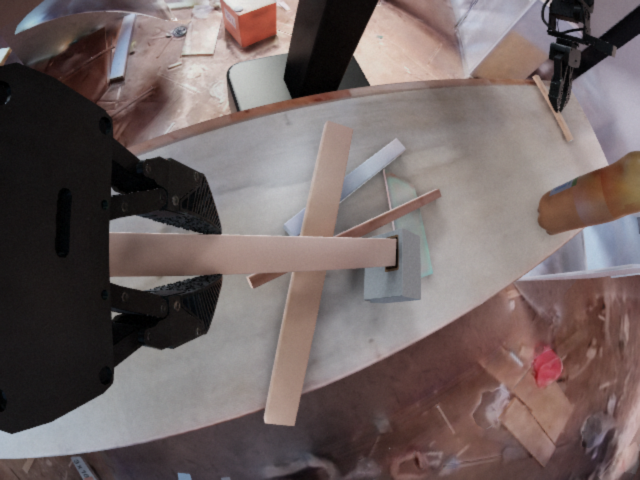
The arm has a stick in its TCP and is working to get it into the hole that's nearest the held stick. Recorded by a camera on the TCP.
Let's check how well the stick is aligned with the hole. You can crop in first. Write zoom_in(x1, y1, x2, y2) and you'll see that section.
zoom_in(290, 180, 430, 320)
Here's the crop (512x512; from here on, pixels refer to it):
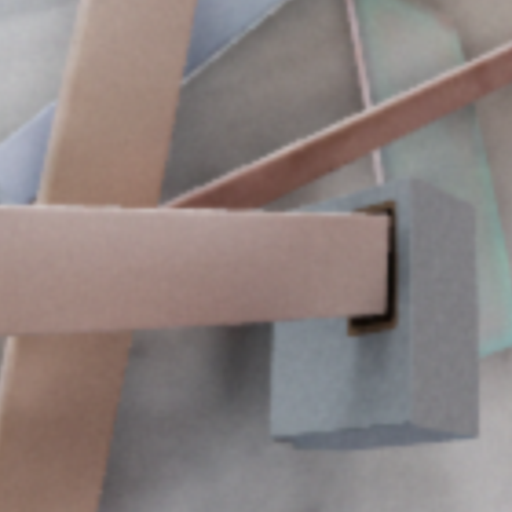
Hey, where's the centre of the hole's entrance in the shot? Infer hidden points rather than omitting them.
(372, 268)
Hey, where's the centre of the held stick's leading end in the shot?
(373, 264)
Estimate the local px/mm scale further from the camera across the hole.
2.7
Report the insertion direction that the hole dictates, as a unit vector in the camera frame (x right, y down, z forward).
[0.78, 0.25, 0.58]
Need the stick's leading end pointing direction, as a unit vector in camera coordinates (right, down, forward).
[0.82, 0.01, 0.58]
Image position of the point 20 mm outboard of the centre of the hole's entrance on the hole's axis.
(325, 251)
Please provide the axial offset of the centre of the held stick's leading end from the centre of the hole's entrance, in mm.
3 mm
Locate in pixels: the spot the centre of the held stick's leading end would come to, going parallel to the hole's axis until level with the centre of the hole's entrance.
(381, 266)
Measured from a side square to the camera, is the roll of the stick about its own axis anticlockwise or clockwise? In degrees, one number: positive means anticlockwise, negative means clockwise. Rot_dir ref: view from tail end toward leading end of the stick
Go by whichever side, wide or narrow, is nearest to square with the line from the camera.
-4.4
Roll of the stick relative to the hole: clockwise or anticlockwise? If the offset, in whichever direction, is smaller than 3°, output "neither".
clockwise
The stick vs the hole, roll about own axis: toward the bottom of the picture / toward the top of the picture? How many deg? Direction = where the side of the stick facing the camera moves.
down, 14.4°
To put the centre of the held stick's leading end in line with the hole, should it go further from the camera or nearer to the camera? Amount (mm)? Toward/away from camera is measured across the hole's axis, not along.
further, 3 mm
